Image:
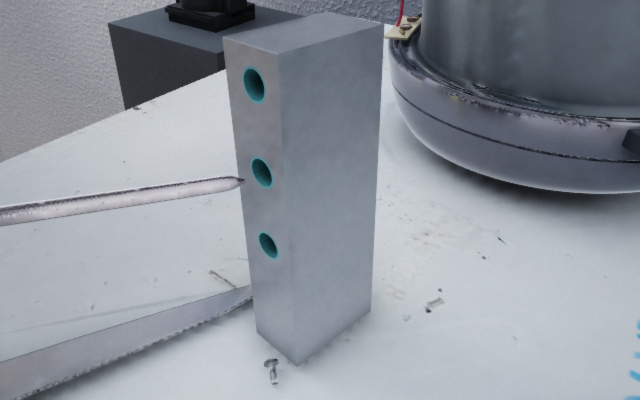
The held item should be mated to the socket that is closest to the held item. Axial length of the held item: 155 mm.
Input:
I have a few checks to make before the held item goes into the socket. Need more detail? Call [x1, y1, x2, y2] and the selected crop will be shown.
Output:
[140, 120, 310, 290]
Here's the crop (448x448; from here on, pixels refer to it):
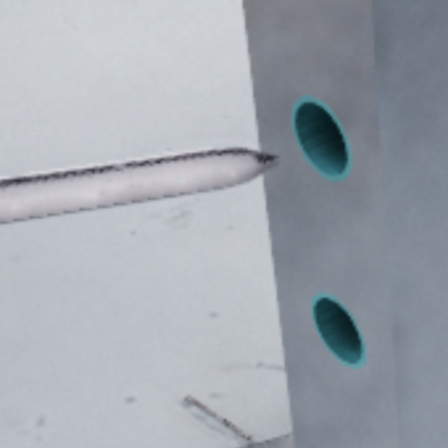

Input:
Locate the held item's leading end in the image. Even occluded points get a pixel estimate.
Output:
(277, 160)

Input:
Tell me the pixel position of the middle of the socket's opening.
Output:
(320, 139)

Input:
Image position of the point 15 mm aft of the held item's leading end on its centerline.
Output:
(139, 179)

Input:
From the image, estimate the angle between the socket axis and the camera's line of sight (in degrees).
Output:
59

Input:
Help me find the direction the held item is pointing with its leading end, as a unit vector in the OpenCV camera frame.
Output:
[0.79, -0.14, 0.60]

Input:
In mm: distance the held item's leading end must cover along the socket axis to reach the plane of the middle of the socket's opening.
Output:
7.1 mm

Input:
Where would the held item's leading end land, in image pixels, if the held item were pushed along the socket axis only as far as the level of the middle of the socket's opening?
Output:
(331, 136)

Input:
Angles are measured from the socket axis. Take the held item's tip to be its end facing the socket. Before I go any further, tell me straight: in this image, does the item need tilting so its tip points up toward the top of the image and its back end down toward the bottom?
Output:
Yes

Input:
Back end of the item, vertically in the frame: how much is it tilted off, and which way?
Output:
14°, up

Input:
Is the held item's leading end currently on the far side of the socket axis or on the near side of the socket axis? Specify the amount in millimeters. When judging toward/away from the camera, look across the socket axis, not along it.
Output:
2.3 mm to the near side
